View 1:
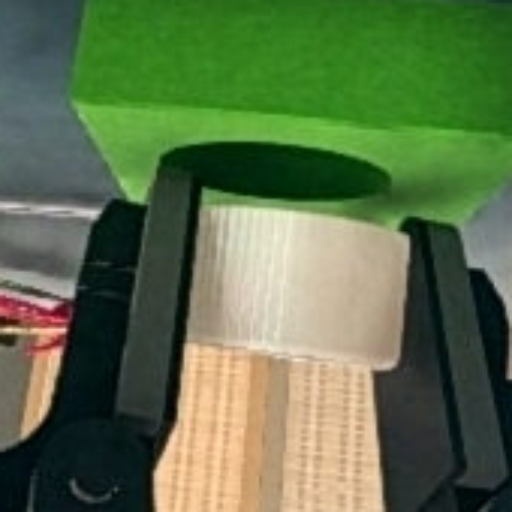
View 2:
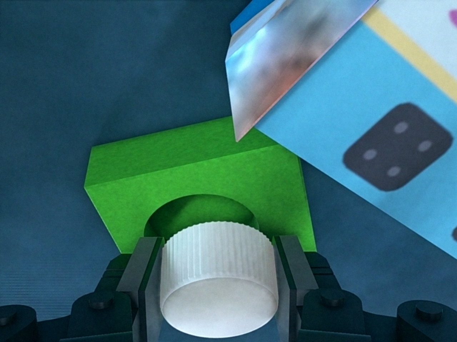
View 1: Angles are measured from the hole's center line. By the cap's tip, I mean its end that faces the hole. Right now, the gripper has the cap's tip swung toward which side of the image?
Right
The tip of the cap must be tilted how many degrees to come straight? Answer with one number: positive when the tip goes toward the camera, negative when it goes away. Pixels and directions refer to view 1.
-4°
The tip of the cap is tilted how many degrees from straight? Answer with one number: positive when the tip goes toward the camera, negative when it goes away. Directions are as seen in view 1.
+4°
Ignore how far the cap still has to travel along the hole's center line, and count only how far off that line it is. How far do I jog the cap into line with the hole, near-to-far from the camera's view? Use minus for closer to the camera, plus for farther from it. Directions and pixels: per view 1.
-3.1 mm
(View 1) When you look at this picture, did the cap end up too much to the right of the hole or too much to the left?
right
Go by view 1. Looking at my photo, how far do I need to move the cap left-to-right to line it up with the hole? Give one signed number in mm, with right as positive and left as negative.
-3.6 mm
